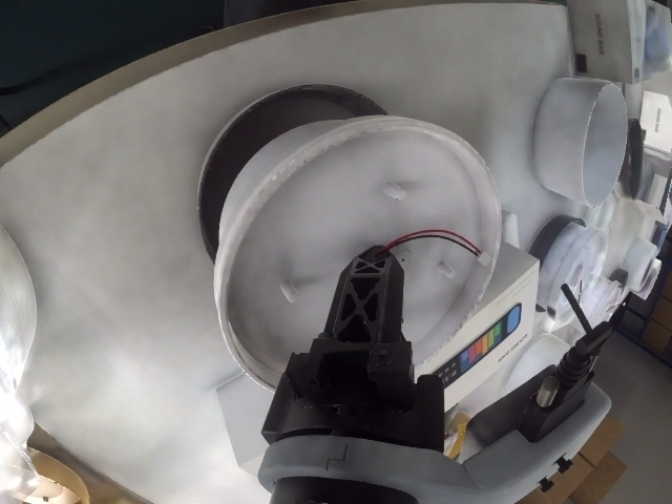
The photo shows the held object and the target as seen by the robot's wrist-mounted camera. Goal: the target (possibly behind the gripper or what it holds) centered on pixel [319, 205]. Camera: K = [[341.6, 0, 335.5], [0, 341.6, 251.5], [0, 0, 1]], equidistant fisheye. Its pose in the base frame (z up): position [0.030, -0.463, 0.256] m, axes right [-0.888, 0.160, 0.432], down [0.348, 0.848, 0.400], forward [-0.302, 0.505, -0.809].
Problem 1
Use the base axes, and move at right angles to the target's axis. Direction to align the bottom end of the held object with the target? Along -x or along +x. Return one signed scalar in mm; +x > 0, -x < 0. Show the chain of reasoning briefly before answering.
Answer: Move right ≈ 1.4 mm, along [-0.98, 0.18, 0.00]
Move toward the bottom of the picture ≈ -11.6 mm, along [0.18, 0.98, 0.00]
x: 1.4 × -0.98 + -11.6 × 0.18 = -3.5 mm
Answer: -3.5
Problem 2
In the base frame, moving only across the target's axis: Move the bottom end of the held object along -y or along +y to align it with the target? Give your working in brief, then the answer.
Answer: Move right ≈ 1.4 mm, along [-0.98, 0.18, 0.00]
Move toward the bottom of the picture ≈ -11.6 mm, along [0.18, 0.98, 0.00]
y: 1.4 × 0.18 + -11.6 × 0.98 = -11.1 mm
Answer: -y
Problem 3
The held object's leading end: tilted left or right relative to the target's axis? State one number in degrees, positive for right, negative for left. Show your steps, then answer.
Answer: Leading end at (330, 231)
50 mm back along its center line: (364, 265)
If it were straight, that would be at (367, 262)
The difference has a component of 2.9 px left
At about 1.56 px/mm, that's 2.9 / 1.56 = 1.9 mm
Its back end leans asin(1.9 / 50) = 2° that way, so its leading end points right
Answer: 2
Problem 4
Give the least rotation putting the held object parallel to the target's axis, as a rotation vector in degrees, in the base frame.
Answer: [2, -2, 0]
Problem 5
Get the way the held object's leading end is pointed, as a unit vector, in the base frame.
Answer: [-0.04, -0.03, -1.00]
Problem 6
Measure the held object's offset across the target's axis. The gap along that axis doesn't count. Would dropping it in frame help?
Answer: No
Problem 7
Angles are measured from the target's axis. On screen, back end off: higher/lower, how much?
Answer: Lower, 2°
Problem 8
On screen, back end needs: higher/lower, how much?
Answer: Higher, 2°
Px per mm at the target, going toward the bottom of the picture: 1.3
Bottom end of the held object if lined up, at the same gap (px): (332, 215)
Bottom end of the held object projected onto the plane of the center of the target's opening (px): (318, 220)
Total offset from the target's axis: 11.7 mm
